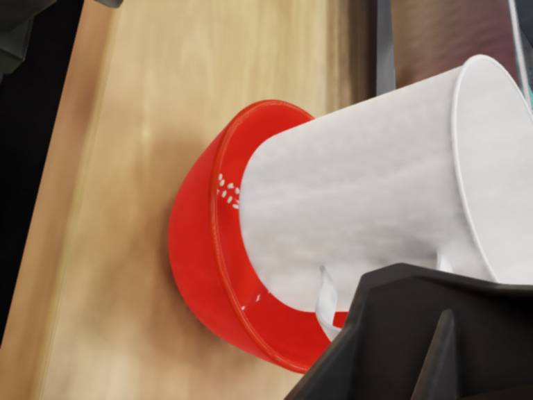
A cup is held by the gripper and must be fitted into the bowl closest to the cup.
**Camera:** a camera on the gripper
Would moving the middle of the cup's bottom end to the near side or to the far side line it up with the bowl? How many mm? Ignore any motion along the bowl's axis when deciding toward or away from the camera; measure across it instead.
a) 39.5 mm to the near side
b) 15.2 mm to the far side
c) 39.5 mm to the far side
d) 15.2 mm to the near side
b

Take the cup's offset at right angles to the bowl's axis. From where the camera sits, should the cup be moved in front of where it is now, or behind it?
behind

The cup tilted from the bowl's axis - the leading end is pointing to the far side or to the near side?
Far side

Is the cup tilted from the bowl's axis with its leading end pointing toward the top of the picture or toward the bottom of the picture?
Up
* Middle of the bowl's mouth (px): [305, 232]
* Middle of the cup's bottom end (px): [297, 221]
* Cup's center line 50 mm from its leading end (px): [417, 198]
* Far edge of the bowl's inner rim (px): [365, 218]
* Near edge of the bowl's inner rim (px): [220, 254]
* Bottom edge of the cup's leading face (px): [315, 307]
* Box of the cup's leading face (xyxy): [235, 138, 348, 309]
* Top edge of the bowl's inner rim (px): [276, 108]
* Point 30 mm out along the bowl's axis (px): [370, 218]
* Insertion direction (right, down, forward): [-0.77, 0.22, 0.60]
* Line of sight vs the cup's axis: 51 degrees
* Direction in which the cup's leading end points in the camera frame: [-0.73, 0.18, 0.66]
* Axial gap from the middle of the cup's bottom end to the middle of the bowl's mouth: 7.9 mm
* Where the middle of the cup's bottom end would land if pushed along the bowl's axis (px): [281, 225]
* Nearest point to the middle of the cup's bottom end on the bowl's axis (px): [321, 229]
